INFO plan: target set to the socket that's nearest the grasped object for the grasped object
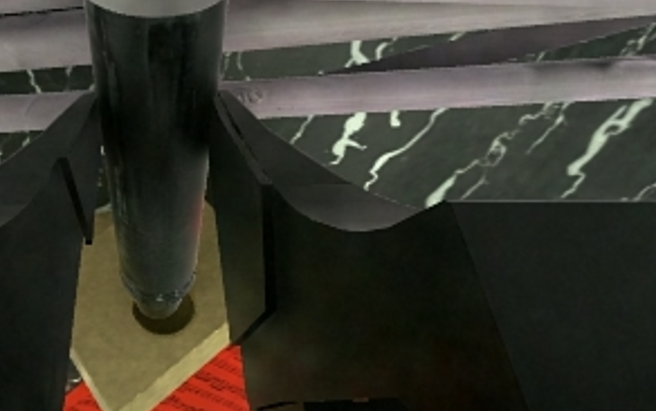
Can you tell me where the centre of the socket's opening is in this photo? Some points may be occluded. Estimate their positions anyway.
(163, 301)
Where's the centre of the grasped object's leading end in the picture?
(157, 299)
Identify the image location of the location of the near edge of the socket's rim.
(163, 335)
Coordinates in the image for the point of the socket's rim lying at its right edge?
(196, 301)
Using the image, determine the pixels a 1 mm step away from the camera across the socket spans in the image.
2.4
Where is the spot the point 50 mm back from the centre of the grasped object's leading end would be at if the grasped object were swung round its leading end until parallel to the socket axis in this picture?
(157, 238)
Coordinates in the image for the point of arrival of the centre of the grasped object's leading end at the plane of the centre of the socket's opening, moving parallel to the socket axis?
(157, 301)
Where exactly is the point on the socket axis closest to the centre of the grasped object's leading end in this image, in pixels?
(163, 299)
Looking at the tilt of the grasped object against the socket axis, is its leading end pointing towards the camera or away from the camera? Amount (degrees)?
Towards, 4°
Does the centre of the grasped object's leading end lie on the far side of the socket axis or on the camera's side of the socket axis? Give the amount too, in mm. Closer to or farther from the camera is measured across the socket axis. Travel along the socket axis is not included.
0 mm
